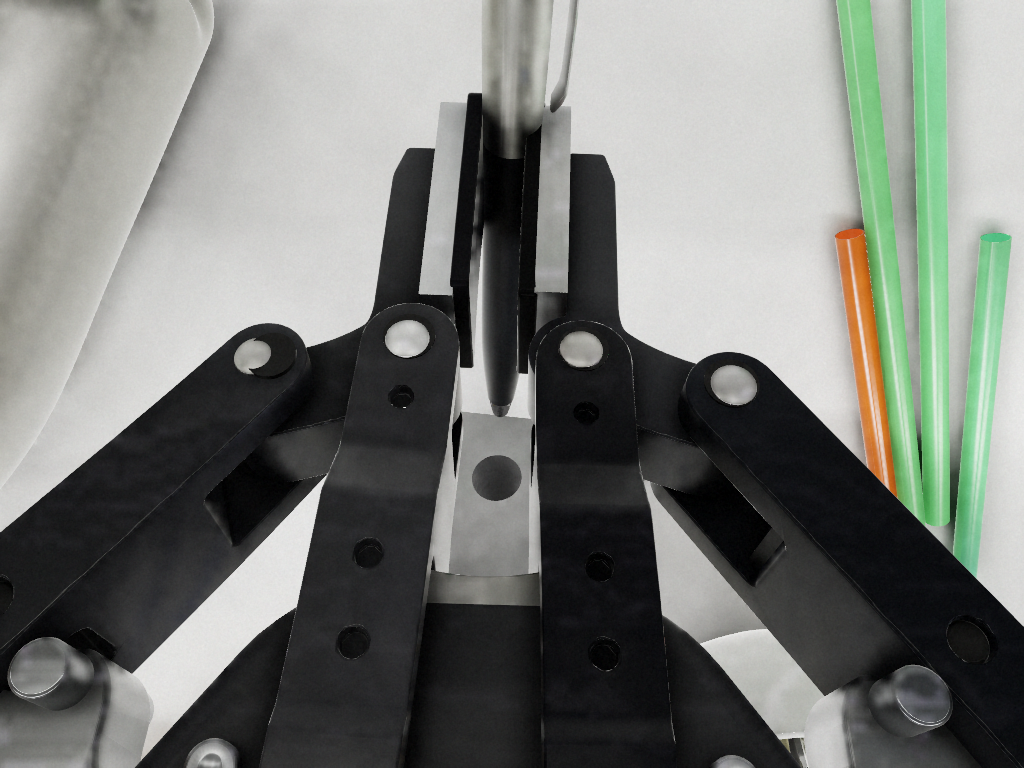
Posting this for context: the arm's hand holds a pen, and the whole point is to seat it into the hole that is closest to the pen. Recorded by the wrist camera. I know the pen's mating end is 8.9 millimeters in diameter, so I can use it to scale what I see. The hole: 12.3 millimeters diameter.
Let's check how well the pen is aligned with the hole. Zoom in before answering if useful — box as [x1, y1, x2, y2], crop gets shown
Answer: [430, 330, 650, 550]
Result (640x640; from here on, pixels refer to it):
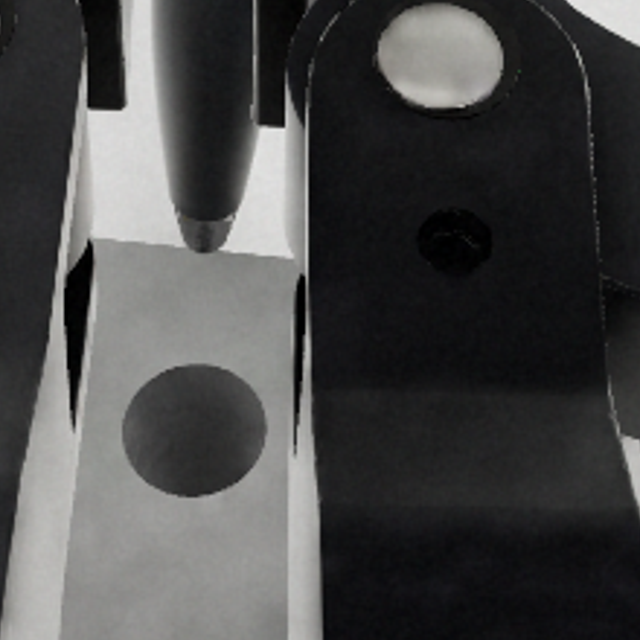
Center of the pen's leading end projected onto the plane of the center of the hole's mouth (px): (226, 361)
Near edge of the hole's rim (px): (206, 495)
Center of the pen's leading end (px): (204, 238)
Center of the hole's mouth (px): (194, 429)
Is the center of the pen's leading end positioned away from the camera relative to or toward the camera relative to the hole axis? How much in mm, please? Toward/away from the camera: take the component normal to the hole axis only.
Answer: 5.7 mm away
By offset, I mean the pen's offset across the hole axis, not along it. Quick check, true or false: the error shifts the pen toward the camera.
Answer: False
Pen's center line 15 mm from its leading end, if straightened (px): (187, 140)
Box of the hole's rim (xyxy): [122, 364, 266, 497]
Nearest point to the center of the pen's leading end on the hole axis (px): (169, 311)
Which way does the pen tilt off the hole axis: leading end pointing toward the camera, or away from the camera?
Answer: Toward
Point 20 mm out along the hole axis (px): (171, 323)
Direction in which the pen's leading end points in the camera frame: [-0.03, 0.57, 0.82]
